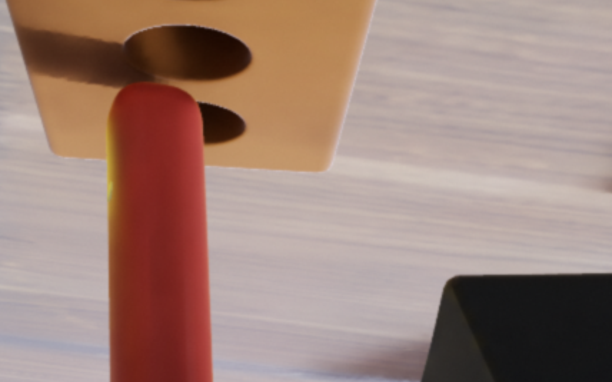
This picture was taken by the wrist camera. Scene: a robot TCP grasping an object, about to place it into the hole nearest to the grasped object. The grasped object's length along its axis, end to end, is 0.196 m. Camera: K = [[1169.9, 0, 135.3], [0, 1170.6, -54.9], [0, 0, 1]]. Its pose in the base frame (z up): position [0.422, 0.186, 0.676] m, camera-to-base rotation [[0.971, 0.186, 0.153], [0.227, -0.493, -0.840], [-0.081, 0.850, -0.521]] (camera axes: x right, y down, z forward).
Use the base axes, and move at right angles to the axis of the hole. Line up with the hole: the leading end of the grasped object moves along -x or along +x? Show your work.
Move right ≈ 4.8 mm, along [0.98, 0.22, 0.00]
Move farther from the camera ≈ -6.9 mm, along [0.22, -0.98, 0.00]
x: 4.8 × 0.98 + -6.9 × 0.22 = 3.2 mm
Final answer: +x
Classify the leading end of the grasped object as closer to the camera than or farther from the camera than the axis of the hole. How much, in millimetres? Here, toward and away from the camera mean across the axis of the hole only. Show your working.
Leading end at [153, 95], hole at [186, 54]
Gap along the axis ≈ 4.2 mm
Pushed straight in, it lands at [155, 71]
Its miss has a component of 18.9 px farther from the camera
Scale that way ≈ 2.75 px/mm
Offset = 18.9 / 2.75 = 6.9 mm
Final answer: farther, 6.9 mm
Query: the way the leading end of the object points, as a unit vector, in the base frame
[0.02, -0.17, -0.98]
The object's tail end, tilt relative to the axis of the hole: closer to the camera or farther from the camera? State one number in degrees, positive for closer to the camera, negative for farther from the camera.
10
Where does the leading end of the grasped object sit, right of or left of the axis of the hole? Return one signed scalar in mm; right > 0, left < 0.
-4.8
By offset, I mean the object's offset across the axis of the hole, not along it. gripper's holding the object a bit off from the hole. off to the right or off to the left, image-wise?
to the left
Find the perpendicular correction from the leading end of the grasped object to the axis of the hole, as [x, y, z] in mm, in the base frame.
[3.1, 7.8, 0.0]
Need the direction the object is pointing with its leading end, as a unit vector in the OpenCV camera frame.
[0.06, -0.75, 0.66]
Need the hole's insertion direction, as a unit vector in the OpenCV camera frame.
[0.08, -0.85, 0.52]
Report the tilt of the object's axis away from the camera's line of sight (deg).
56°
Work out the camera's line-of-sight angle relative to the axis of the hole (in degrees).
64°
